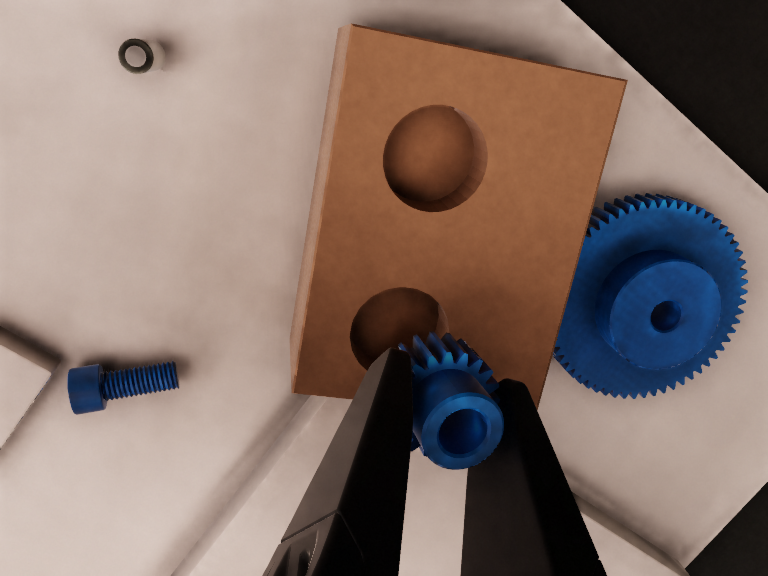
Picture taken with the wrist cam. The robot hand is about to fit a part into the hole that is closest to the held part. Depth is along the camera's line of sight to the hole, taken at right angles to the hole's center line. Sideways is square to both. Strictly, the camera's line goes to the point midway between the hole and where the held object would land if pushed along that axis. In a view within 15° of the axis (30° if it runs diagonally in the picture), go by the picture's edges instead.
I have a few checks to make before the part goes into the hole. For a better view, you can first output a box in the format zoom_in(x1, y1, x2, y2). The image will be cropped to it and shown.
zoom_in(260, 240, 510, 490)
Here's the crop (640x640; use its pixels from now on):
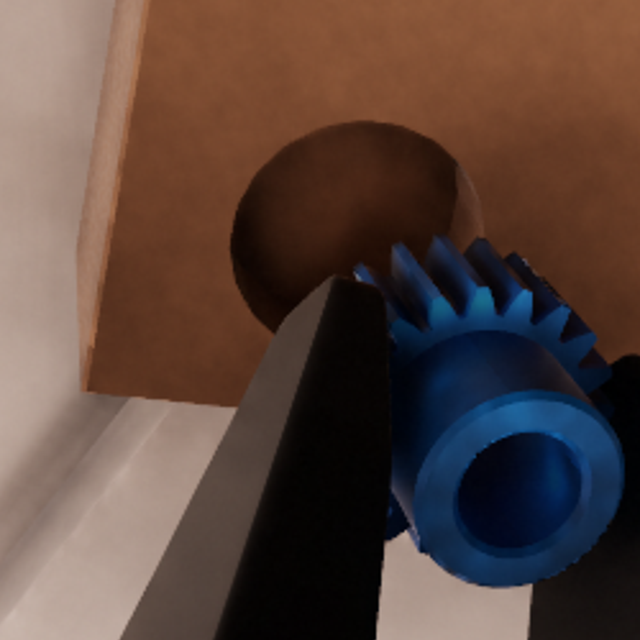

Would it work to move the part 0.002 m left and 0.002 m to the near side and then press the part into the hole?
No. That move goes the wrong way. Tilt the part's tail end 5 degrees left and 3 degrees to the near side, pivoting on its leading end. Move the part 0.002 m left and 0.002 m to the far side. Then push it straight in.

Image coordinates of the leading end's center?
[432, 363]

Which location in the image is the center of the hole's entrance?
[358, 242]

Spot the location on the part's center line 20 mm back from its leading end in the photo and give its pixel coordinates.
[519, 490]

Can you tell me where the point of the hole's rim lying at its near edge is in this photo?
[309, 131]

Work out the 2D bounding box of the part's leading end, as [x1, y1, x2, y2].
[297, 234, 564, 486]

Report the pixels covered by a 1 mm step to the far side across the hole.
9.6

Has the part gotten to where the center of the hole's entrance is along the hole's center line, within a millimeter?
no

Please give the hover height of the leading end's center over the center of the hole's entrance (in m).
0.032 m

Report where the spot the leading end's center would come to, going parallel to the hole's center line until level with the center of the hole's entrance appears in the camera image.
[366, 217]
